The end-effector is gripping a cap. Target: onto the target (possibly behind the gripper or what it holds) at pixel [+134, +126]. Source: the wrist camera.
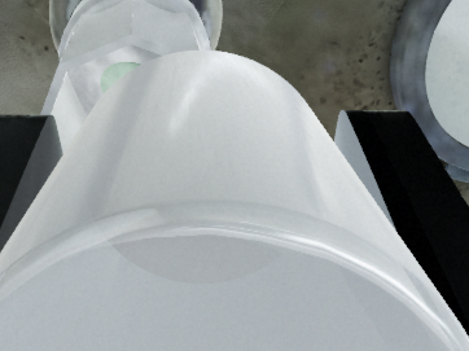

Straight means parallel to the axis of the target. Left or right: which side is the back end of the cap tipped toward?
Left
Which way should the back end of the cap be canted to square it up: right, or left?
It should be canted right.
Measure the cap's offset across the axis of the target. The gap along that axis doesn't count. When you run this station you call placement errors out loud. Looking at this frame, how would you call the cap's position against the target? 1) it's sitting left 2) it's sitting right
2
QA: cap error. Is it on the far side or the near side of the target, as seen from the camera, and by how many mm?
Far side, 3.3 mm
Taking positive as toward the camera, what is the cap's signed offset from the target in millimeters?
-3.3 mm
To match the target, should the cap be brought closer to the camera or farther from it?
Closer
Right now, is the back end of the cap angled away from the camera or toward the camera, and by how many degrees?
Toward the camera, 10 degrees
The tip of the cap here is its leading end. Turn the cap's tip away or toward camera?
toward
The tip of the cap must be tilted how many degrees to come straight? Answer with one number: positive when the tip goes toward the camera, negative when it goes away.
+10°
